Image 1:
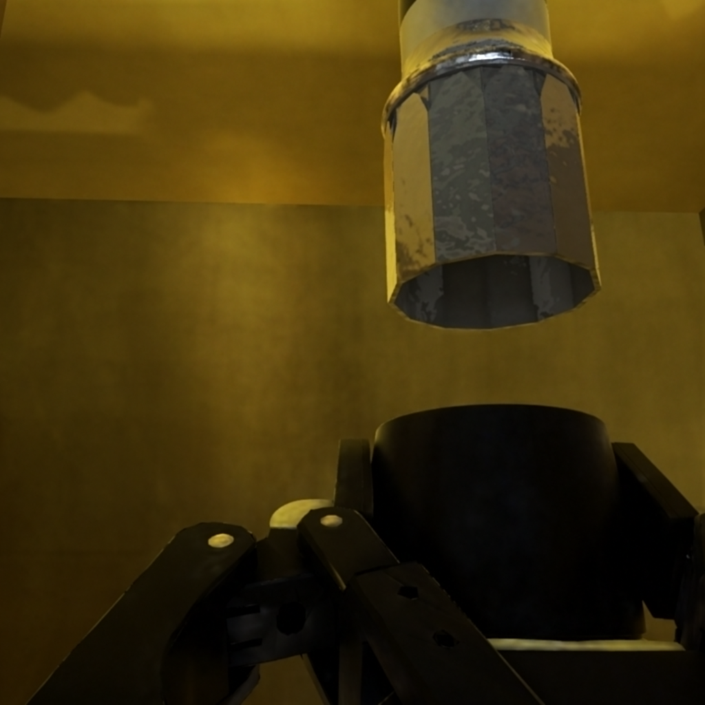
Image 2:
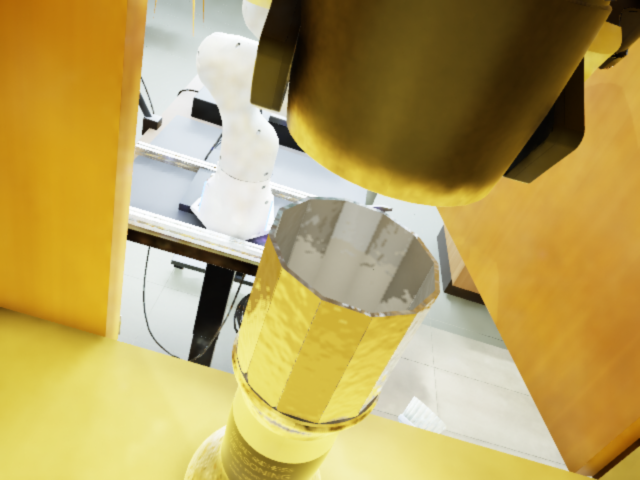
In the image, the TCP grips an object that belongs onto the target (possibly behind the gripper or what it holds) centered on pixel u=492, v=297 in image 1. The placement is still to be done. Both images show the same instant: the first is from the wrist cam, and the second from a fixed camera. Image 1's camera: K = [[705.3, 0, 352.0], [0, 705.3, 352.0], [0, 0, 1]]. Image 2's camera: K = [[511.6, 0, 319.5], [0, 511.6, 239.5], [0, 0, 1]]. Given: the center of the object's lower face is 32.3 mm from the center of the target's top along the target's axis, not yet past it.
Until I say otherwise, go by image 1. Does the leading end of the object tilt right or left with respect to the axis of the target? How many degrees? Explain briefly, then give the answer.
Leading end at [487, 430]
30 mm back along its center line: [494, 567]
If it were straight, that would be at [497, 567]
The difference has a component of 2.8 px left
At about 4.75 px/mm, that's 2.8 / 4.75 = 0.6 mm
Its rear end leans asin(0.6 / 30) = 1° that way, so its leading end points right
Answer: 1° right
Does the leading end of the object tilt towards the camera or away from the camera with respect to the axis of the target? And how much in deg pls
1° away
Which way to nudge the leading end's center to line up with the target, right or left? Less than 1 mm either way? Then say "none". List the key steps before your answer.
Leading end at [487, 430], target at [492, 297]
Gap along the axis ≈ 32.3 mm
Pushed straight on, it lands at [478, 298]
Its miss has a component of 13.6 px left
Scale that way ≈ 4.22 px/mm
Offset = 13.6 / 4.22 = 3.2 mm
Answer: Right
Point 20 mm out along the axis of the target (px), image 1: [498, 377]
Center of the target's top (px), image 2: [357, 249]
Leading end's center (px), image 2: [389, 146]
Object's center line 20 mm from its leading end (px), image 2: [421, 65]
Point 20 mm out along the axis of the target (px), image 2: [383, 190]
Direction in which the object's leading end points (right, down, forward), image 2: [-0.27, 0.77, 0.58]
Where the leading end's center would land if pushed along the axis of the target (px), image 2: [346, 248]
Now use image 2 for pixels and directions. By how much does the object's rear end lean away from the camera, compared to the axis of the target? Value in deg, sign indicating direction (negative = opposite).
0
